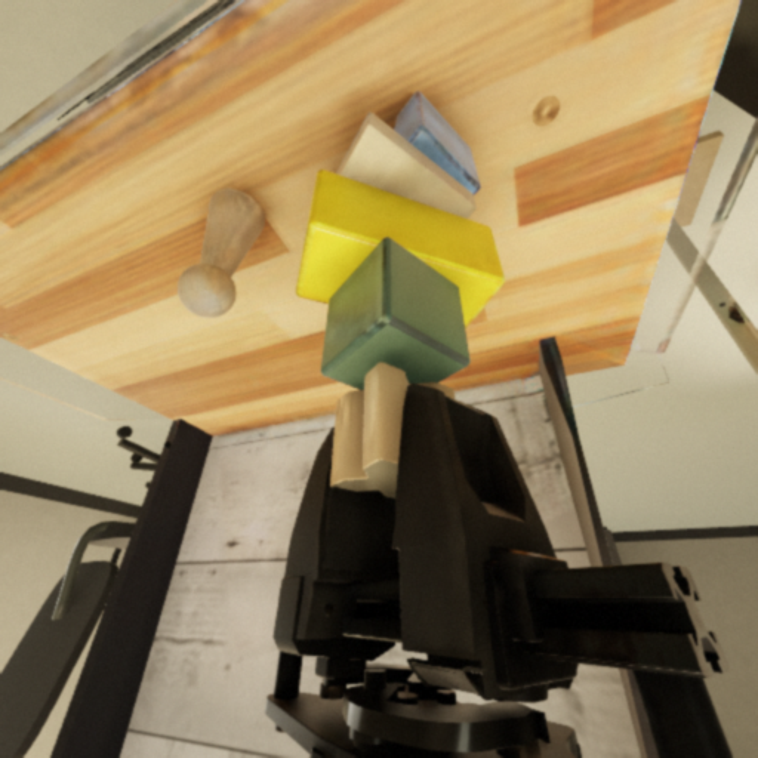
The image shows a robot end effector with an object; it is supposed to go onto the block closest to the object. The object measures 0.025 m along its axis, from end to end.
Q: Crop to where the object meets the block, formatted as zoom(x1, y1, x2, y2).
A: zoom(210, 230, 490, 510)
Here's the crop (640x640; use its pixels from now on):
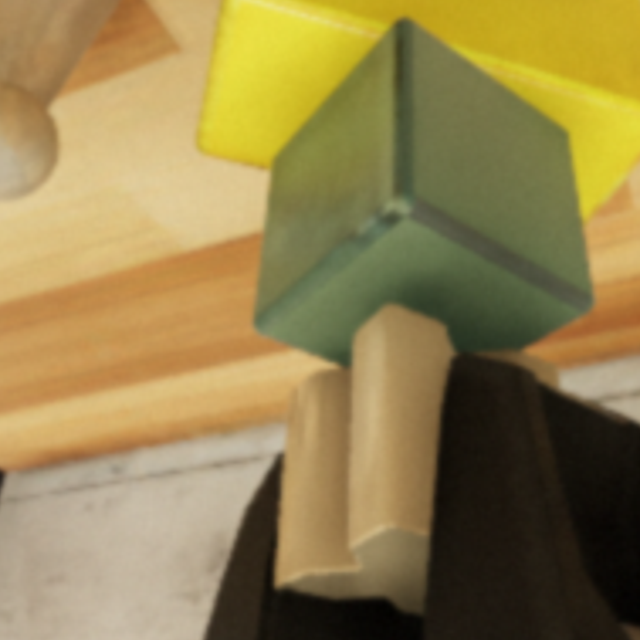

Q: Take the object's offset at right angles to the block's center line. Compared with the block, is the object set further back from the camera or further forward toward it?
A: Further back

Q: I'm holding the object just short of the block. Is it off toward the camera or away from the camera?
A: It's off away from the camera.

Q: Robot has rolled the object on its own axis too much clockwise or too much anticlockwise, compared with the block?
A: anticlockwise

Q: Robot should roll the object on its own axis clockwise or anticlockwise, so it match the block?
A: clockwise

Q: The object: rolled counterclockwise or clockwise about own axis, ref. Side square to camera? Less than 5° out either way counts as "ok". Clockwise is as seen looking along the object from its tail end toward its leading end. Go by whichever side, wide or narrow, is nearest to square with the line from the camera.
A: Clockwise

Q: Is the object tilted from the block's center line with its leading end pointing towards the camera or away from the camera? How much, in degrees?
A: 0°

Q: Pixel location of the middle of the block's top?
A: [419, 323]

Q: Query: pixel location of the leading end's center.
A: [418, 380]

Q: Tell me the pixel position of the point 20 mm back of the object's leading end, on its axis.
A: [422, 537]

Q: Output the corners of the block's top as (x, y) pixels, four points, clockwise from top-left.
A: [246, 334], [402, 200], [602, 311], [431, 407]

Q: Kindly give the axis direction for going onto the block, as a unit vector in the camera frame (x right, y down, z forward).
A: [0.01, -0.84, 0.54]

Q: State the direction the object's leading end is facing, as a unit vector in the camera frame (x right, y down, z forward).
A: [0.00, -0.84, 0.54]

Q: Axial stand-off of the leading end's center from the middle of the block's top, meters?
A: 0.0025 m

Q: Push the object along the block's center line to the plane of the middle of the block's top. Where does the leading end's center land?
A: [418, 363]
